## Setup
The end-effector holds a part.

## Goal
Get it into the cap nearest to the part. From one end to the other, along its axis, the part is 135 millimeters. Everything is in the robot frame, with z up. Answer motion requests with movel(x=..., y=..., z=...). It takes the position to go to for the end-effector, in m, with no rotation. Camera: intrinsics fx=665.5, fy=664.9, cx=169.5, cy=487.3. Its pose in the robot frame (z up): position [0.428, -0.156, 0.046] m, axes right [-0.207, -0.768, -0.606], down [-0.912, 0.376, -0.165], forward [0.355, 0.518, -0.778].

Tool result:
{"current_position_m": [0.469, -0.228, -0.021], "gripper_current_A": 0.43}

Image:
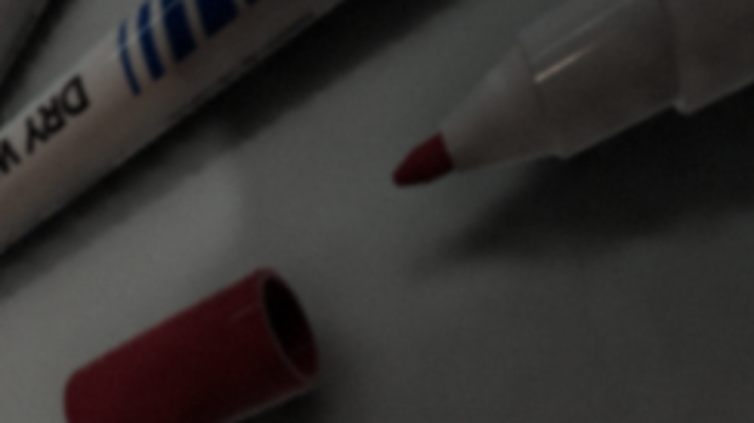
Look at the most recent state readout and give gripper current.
0.43 A

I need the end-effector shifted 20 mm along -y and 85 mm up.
movel(x=0.469, y=-0.248, z=0.064)

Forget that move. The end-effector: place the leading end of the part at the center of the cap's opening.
movel(x=0.460, y=-0.212, z=-0.022)
